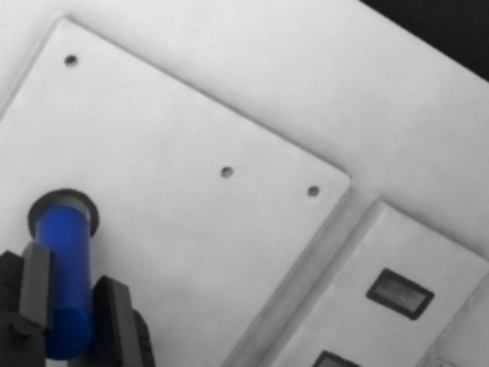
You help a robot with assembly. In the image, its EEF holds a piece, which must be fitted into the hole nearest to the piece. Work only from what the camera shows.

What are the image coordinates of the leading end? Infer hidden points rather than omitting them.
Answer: [63, 228]
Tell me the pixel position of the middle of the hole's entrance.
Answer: [63, 221]
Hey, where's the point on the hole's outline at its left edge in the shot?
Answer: [35, 227]
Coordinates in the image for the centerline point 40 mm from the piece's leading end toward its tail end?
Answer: [60, 311]
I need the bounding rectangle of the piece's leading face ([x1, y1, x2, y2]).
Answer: [36, 205, 89, 252]
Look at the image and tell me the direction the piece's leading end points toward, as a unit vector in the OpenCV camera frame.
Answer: [-0.01, -0.33, 0.94]
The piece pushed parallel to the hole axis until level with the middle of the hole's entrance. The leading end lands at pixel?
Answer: [61, 222]
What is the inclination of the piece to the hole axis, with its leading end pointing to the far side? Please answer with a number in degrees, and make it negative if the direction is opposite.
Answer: 0
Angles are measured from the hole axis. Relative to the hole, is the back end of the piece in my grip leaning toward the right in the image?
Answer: No
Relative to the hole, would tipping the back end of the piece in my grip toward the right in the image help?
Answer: Yes
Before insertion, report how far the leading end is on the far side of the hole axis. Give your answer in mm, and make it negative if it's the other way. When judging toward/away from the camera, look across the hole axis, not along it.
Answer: 0.4
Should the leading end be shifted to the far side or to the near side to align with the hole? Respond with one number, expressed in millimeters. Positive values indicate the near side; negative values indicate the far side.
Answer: 0.4
